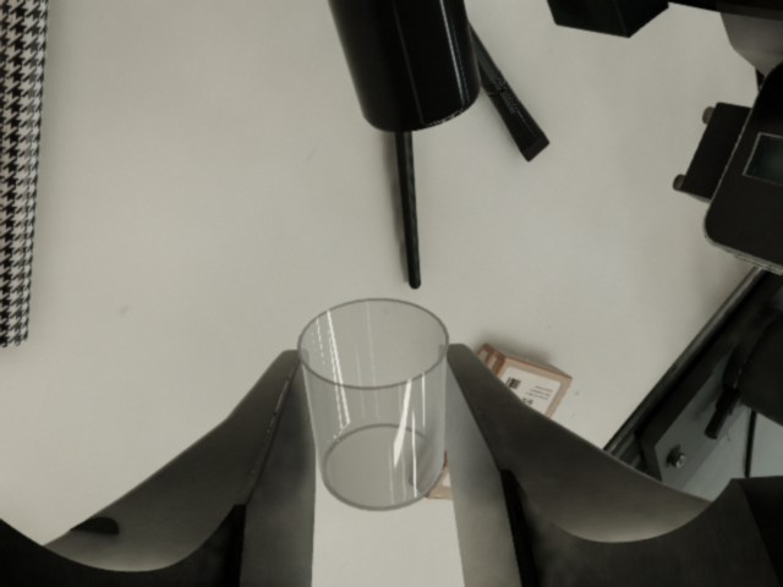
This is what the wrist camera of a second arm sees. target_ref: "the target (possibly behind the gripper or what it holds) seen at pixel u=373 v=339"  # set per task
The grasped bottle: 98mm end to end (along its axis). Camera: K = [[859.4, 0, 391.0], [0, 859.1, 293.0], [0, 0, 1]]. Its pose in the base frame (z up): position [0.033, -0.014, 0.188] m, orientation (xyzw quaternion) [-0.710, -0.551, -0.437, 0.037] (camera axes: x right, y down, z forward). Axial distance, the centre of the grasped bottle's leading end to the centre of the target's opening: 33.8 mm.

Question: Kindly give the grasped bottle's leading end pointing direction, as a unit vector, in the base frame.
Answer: [0.97, 0.20, 0.14]
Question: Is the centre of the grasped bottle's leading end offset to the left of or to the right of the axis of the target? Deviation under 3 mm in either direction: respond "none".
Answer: Right
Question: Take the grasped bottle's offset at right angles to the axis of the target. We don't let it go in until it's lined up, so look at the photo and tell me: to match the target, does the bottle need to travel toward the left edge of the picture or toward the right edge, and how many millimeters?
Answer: Toward the left edge, 8.5 mm
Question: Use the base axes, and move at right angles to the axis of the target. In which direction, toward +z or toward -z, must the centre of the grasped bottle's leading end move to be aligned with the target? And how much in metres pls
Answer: -z, 0.0011 m
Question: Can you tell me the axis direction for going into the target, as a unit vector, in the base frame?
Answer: [1.00, 0.00, 0.05]
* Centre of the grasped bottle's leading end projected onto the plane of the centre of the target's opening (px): (428, 315)
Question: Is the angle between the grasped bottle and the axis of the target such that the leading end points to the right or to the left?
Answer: Right
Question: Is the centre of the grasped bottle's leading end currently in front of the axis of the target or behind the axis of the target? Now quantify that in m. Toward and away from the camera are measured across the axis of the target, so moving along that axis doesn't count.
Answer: Behind, 0.0058 m
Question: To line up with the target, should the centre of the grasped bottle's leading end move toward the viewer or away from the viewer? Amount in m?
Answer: Toward, 0.0058 m
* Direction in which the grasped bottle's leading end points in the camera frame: [0.26, 0.77, 0.59]
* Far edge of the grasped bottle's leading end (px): (419, 81)
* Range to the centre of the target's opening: 12.8 cm
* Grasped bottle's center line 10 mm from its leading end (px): (404, 34)
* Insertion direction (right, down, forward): [0.04, 0.83, 0.55]
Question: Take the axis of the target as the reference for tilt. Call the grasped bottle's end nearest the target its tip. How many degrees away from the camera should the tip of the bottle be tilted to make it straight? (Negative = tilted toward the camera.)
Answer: -4°
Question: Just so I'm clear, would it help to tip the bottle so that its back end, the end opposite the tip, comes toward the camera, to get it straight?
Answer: No
